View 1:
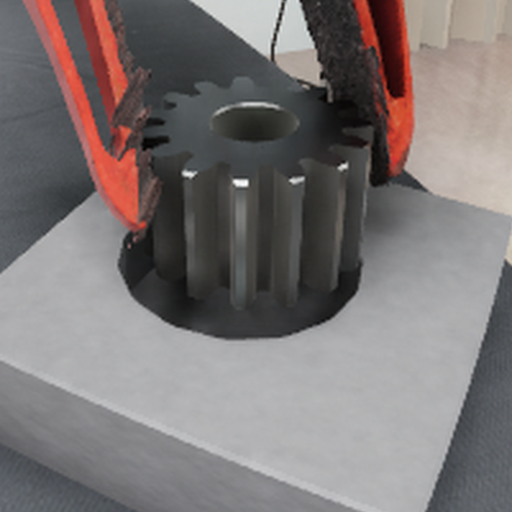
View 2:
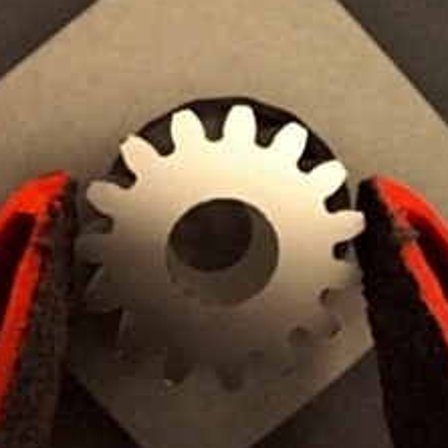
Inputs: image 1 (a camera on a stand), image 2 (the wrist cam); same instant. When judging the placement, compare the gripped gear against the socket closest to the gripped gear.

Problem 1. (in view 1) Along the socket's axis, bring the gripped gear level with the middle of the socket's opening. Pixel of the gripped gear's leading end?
[252, 248]
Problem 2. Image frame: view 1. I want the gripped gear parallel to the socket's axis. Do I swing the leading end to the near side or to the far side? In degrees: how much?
Far side, 1°
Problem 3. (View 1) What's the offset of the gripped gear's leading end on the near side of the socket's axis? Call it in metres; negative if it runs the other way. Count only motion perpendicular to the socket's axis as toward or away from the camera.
-0.003
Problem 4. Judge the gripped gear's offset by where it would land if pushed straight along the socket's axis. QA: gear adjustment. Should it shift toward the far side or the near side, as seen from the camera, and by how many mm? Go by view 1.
Near side, 3 mm
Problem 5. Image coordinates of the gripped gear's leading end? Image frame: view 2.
[210, 230]
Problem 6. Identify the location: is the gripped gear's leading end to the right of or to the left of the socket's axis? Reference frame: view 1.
Right
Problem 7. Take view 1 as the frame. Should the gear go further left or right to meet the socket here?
left
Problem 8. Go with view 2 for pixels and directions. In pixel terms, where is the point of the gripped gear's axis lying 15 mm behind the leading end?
[217, 242]
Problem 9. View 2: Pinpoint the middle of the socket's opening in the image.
[227, 222]
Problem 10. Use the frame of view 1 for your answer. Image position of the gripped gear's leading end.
[253, 240]
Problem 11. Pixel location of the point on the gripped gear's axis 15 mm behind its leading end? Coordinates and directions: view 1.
[253, 172]
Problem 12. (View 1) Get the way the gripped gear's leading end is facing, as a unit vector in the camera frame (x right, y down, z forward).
[0.10, 0.83, 0.55]
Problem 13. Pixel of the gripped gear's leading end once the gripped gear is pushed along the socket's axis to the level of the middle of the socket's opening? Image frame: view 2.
[209, 229]
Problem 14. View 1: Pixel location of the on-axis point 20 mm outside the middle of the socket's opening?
[245, 165]
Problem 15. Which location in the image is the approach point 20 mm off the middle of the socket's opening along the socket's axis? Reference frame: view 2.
[236, 232]
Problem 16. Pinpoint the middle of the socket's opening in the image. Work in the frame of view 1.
[241, 256]
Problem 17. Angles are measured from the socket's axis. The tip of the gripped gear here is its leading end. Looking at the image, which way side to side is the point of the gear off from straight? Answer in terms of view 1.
Right
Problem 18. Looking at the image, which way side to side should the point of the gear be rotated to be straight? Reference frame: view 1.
Left
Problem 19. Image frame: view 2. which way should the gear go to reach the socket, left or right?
right
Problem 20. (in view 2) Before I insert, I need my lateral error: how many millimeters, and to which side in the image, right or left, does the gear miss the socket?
3 mm, left
